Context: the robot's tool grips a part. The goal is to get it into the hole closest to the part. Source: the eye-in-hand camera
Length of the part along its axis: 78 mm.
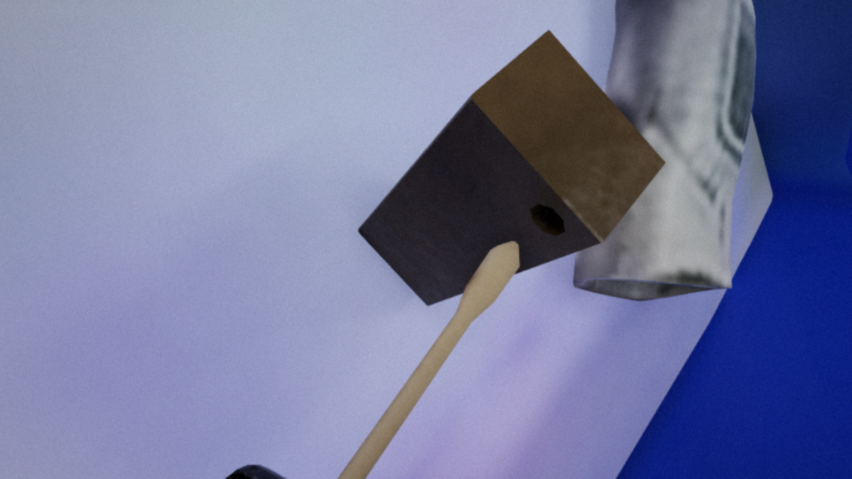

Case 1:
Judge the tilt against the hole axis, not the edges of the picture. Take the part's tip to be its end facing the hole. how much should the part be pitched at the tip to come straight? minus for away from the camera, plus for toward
+9.7°
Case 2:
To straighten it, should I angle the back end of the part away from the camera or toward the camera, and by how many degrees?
Away from the camera, 9.7 degrees
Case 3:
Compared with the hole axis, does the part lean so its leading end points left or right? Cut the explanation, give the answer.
left
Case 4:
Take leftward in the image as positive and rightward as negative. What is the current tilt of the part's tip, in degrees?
5.5°
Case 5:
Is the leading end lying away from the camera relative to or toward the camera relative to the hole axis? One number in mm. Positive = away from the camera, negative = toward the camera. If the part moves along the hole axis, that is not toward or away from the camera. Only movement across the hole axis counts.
5.8
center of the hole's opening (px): (547, 220)
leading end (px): (514, 245)
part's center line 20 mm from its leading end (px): (446, 341)
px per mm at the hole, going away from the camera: 4.1
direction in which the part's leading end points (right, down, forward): [0.53, -0.62, 0.58]
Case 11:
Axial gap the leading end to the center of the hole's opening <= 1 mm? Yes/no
no
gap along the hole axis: 3.3 mm
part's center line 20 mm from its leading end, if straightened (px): (428, 339)
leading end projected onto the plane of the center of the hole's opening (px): (526, 231)
